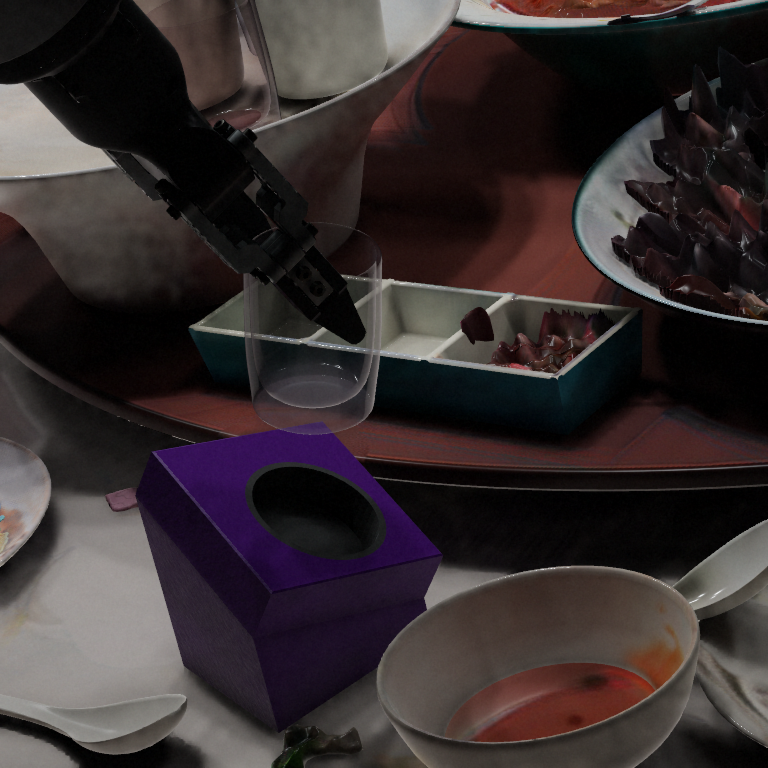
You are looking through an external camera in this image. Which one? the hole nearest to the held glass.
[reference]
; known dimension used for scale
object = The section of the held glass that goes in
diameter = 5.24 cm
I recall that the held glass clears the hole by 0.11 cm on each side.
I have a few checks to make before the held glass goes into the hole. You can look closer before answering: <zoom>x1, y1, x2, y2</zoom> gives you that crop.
<zoom>90, 230, 460, 600</zoom>
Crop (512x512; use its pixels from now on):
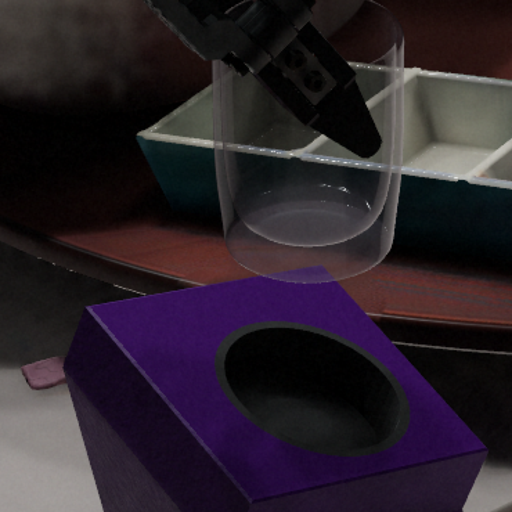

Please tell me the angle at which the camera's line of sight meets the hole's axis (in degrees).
55°

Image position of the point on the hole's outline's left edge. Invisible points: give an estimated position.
(226, 352)

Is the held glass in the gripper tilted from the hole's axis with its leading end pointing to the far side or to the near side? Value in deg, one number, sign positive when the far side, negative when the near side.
-1

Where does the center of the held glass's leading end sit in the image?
(309, 241)

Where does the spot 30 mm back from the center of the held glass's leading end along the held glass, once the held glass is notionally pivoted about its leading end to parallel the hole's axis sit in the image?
(341, 160)

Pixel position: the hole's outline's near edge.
(292, 438)

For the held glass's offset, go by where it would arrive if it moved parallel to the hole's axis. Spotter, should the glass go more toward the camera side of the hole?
Yes

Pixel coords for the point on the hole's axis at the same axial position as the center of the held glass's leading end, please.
(354, 287)

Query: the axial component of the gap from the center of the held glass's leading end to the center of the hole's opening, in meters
0.038 m

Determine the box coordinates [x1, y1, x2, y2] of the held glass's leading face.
[225, 199, 392, 284]

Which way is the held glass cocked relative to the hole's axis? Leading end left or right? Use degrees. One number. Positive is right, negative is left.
19

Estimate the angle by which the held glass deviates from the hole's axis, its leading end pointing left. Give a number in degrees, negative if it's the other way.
-19

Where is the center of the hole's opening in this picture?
(312, 387)

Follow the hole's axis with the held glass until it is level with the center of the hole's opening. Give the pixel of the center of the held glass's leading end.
(268, 341)

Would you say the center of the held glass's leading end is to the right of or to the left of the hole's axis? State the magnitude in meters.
Left, 0.017 m

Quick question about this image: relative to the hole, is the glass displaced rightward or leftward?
It's displaced leftward.

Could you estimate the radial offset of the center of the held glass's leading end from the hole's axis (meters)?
0.022 m
